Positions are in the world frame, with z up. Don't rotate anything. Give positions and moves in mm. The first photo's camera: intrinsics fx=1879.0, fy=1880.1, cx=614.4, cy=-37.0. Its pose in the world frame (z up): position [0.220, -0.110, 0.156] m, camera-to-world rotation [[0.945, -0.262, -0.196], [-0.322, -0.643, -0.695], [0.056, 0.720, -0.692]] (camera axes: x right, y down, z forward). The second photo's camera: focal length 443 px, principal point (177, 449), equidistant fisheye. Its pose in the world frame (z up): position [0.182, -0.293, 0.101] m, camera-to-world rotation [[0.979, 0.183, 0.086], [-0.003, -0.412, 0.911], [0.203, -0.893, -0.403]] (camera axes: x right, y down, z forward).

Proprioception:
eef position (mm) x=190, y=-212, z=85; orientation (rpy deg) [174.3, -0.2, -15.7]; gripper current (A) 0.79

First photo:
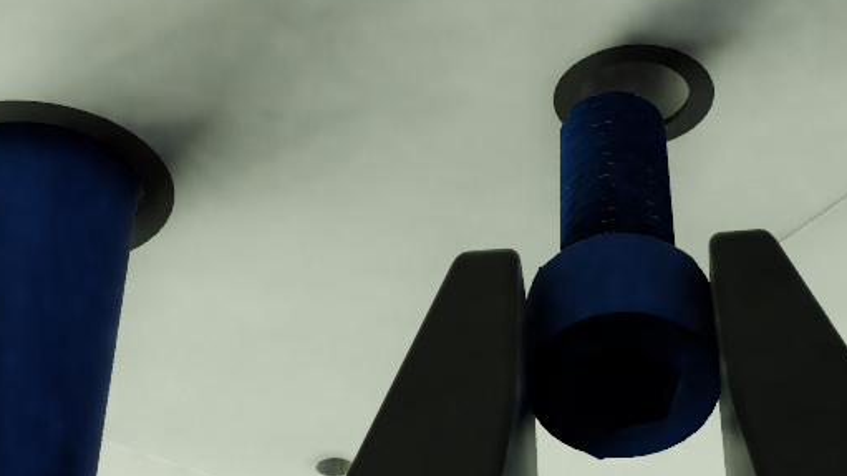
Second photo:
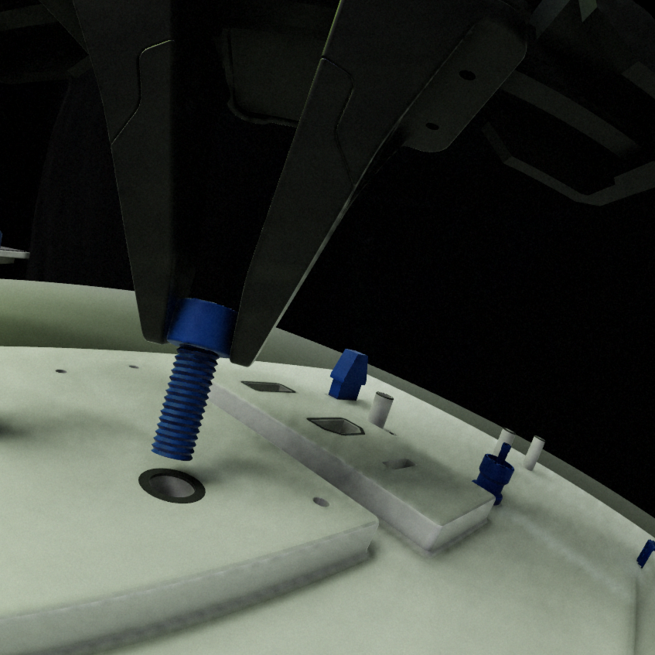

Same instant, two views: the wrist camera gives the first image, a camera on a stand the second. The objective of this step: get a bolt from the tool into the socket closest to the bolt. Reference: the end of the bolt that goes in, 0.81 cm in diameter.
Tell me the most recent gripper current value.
0.79 A
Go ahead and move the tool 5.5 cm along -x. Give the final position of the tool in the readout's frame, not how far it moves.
x=135, y=-212, z=85
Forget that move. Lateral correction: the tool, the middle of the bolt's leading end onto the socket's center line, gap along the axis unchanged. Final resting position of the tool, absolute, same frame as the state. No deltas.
x=191, y=-215, z=85
